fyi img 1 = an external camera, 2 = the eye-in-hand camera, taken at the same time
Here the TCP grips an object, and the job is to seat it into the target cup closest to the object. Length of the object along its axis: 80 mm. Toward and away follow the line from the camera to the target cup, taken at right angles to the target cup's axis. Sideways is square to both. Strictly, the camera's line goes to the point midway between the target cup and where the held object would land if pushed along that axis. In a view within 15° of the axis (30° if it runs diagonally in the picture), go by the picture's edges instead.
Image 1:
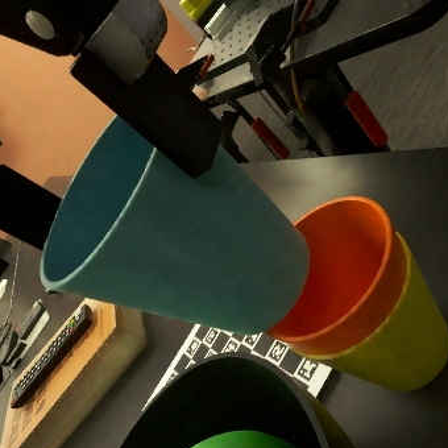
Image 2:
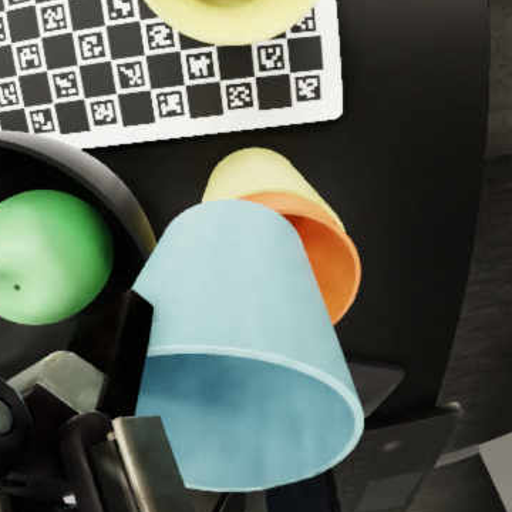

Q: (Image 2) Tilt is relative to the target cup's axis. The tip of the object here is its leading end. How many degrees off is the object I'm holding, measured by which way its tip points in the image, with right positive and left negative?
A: 6°
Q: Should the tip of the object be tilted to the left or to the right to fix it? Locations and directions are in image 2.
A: The tip should be tilted to the left.
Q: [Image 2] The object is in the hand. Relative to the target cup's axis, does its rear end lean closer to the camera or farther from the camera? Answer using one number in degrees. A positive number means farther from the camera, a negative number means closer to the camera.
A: 3
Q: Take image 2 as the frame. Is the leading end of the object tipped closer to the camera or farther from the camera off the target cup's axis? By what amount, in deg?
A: 3 degrees closer
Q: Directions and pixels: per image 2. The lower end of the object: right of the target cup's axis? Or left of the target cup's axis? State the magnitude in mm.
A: 15.6 mm left
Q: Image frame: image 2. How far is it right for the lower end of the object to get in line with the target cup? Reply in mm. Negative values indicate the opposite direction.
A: 15.6
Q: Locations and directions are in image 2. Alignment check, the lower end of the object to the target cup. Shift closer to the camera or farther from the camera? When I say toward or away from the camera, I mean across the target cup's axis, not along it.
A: Farther
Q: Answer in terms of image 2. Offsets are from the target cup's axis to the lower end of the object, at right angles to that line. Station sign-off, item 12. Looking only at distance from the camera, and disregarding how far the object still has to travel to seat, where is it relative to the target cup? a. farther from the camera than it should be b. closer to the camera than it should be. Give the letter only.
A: b
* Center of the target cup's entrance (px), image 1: (315, 264)
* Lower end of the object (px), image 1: (265, 280)
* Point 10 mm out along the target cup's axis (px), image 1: (301, 252)
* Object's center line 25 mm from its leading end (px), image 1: (225, 257)
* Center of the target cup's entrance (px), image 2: (273, 288)
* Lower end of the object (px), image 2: (231, 259)
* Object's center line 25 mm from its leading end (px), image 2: (227, 302)
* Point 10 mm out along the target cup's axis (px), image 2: (276, 303)
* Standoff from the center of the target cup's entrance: 5.0 mm
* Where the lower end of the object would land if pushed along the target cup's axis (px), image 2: (231, 252)
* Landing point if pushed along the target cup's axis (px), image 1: (272, 285)
